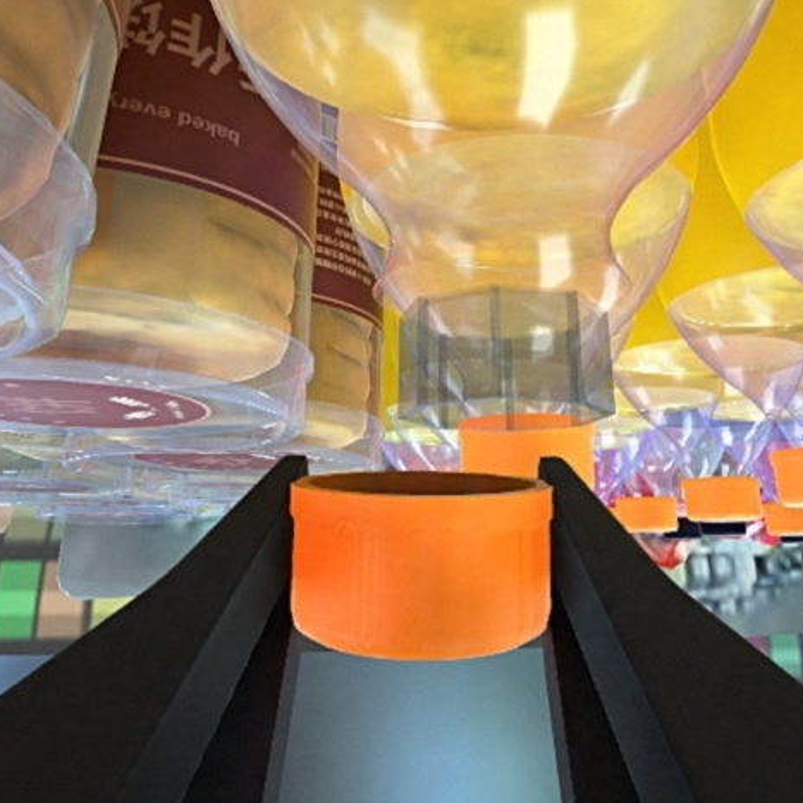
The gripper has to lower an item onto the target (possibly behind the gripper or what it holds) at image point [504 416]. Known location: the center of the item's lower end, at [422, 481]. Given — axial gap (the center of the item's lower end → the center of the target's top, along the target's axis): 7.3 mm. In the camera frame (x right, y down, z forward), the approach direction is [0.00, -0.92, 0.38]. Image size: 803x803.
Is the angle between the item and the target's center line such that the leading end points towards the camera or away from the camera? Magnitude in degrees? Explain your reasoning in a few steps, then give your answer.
If it were straight, the item would be seen about 85° from end-on
It's seen about 96° from end-on
Its back end leans 96 - 85 = 11° away from the camera, so its leading end points towards the camera
Final answer: 11° towards
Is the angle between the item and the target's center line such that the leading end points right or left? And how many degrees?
1° right
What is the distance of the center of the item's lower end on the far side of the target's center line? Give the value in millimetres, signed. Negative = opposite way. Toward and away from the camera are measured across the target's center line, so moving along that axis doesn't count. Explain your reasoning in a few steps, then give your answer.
Leading end at [422, 481], target at [504, 416]
Gap along the axis ≈ 7.3 mm
Pushed straight on, it lands at [422, 420]
Its miss has a component of 3.4 px away from the camera
Scale that way ≈ 1.31 px/mm
Offset = 3.4 / 1.31 = 2.6 mm
Final answer: 2.6
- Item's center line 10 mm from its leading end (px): [421, 569]
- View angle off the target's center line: 81°
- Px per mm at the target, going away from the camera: 1.4
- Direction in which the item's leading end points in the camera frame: [0.01, -0.98, 0.21]
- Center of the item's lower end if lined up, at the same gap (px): [507, 479]
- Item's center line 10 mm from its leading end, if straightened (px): [421, 571]
